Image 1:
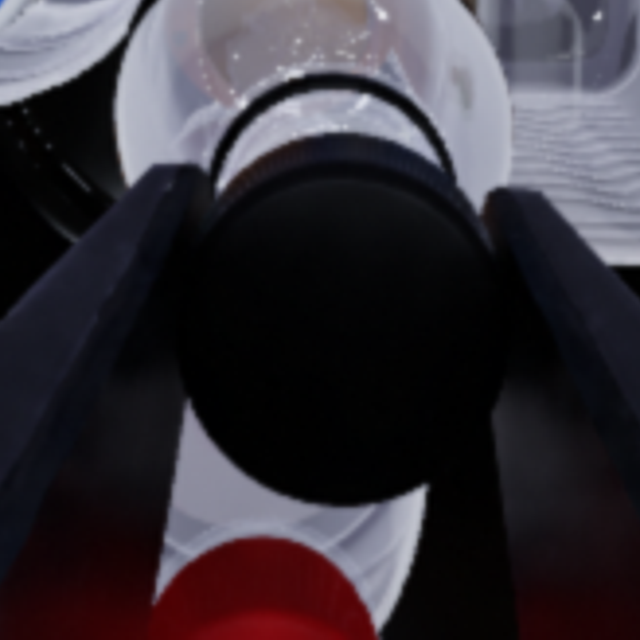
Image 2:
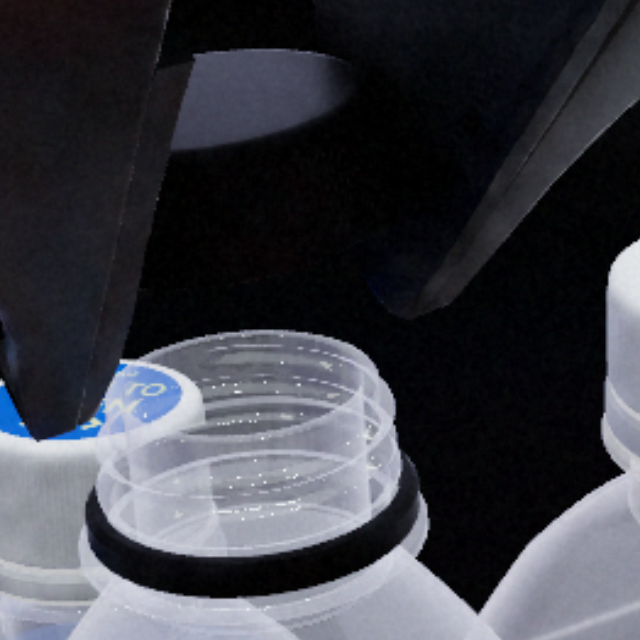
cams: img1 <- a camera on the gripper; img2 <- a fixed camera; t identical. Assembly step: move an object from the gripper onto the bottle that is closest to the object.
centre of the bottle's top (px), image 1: (337, 235)
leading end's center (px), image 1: (342, 289)
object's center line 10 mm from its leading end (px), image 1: (342, 331)
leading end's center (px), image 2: (222, 221)
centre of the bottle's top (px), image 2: (242, 381)
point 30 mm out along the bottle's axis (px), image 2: (214, 64)
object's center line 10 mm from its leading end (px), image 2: (205, 115)
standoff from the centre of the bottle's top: 15.7 mm
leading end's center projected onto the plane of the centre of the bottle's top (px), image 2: (236, 383)
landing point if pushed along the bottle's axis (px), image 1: (332, 235)
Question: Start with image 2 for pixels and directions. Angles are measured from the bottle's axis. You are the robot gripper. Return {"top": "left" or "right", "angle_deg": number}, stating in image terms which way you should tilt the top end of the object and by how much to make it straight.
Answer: {"top": "right", "angle_deg": 3.8}
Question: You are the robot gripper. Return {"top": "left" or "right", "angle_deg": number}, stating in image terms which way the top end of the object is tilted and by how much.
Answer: {"top": "left", "angle_deg": 3.8}
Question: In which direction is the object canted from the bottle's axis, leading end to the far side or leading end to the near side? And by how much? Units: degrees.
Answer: far side, 1.0°
